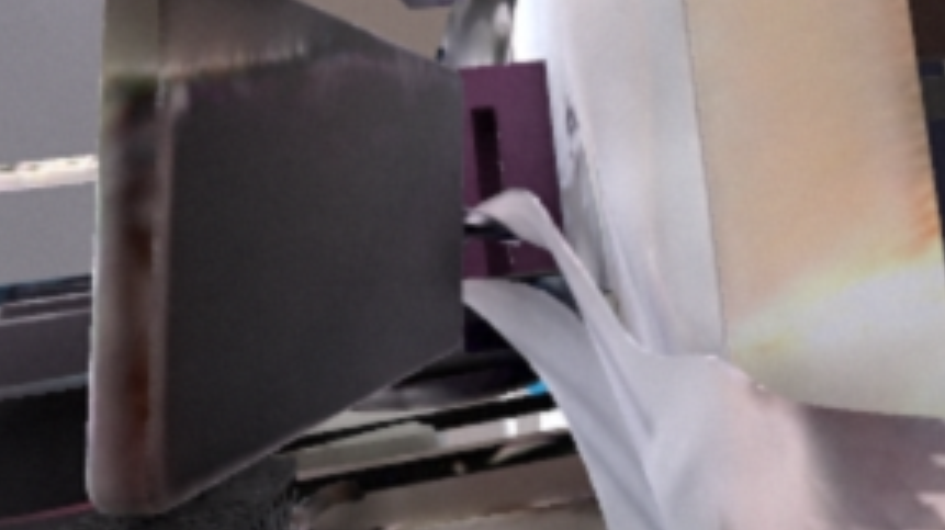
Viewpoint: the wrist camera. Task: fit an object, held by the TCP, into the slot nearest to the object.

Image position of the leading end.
[448, 208]
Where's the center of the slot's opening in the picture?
[491, 193]
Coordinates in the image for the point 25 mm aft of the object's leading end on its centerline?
[424, 209]
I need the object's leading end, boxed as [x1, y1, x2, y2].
[431, 79, 464, 340]
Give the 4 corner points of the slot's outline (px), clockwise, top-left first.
[470, 107], [494, 105], [513, 279], [488, 282]
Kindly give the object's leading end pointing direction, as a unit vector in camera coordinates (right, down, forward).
[0.03, 0.10, 0.99]
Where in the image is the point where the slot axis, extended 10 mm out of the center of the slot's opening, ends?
[492, 192]
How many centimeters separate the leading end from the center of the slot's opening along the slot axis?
Can't tell exactly from nearly end-on: probably 18.5 to 23.8 cm. A look from the side would settle it.
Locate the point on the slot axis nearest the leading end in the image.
[500, 184]
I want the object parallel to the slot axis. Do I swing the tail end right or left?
Right
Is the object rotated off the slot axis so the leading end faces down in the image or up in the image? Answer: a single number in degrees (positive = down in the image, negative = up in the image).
-1
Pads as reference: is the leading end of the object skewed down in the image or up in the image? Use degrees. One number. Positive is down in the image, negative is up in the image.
0
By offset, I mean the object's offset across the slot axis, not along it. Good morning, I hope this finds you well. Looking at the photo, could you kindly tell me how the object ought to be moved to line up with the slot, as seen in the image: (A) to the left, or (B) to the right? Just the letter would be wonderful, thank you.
B
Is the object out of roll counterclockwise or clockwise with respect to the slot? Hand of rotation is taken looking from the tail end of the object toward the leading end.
Clockwise
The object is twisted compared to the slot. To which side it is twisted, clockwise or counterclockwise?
Clockwise
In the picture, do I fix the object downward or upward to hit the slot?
Fix it upward in the picture.
